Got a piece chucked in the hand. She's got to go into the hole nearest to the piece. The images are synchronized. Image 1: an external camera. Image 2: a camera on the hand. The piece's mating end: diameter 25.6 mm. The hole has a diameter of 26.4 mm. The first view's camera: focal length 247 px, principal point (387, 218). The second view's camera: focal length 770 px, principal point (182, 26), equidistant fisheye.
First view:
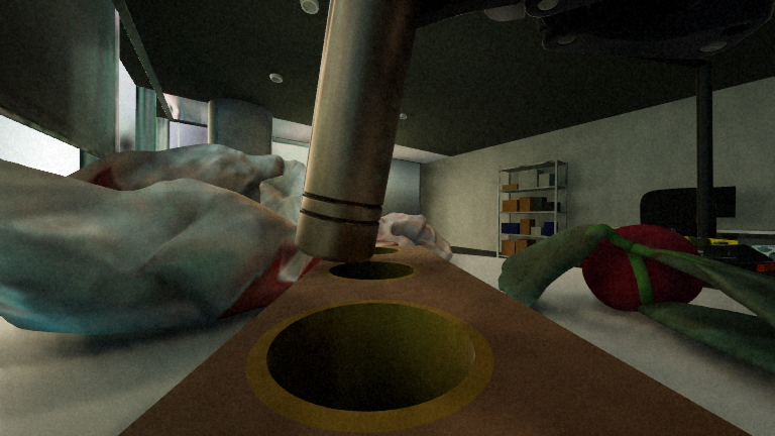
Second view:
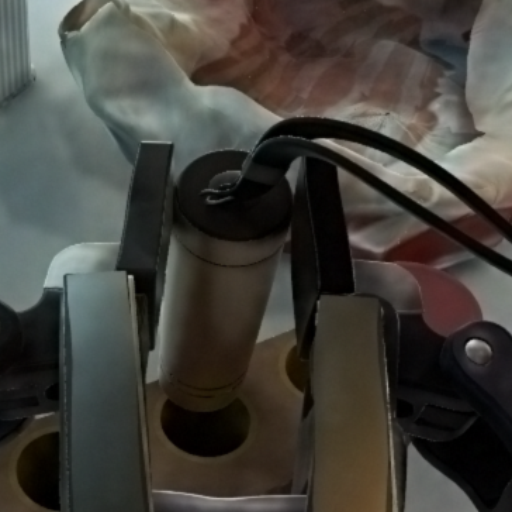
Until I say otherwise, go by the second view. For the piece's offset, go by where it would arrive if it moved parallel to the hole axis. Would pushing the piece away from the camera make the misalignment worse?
Yes
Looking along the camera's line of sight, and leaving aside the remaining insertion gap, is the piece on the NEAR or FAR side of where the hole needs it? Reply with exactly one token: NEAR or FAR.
FAR
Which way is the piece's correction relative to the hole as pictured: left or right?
Right
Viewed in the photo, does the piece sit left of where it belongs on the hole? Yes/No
Yes
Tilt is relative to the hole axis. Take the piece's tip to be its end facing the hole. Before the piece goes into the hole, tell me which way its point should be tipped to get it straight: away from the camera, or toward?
Toward
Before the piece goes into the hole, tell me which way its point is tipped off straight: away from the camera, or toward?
Away
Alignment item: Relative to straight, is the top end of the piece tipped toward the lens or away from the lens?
The top end is tipped 12° toward the lens.
